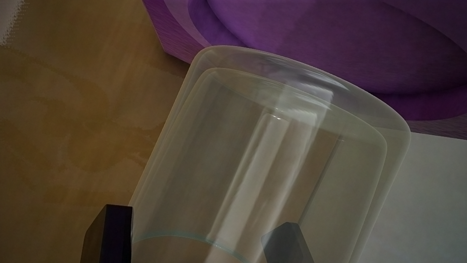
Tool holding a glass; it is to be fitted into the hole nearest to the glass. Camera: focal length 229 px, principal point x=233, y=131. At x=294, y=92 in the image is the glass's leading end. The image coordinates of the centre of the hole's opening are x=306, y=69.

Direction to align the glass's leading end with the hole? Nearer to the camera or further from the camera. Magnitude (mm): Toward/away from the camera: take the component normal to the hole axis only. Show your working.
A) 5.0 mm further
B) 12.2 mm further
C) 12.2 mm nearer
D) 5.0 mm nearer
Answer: Leading end at x=294, y=92, hole at x=306, y=69
Gap along the axis ≈ 5.7 mm
Pushed straight in, it lands at x=300, y=78
Its miss has a component of 10.4 px further from the camera
Scale that way ≈ 0.85 px/mm
Offset = 10.4 / 0.85 = 12.2 mm
So: C
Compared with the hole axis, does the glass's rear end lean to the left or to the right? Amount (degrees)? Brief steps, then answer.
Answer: Leading end at x=294, y=92
50 mm back along its center line: x=242, y=211
If it were straight, that would be at x=241, y=210
The difference has a component of 0.7 px to the right
At about 2.6 px/mm, that's 0.7 / 2.6 = 0.3 mm
Its rear end leans asin(0.3 / 50) = 0° that way
So: 0°
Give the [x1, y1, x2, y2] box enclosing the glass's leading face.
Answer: [204, 40, 409, 131]
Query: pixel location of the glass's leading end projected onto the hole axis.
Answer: x=298, y=85
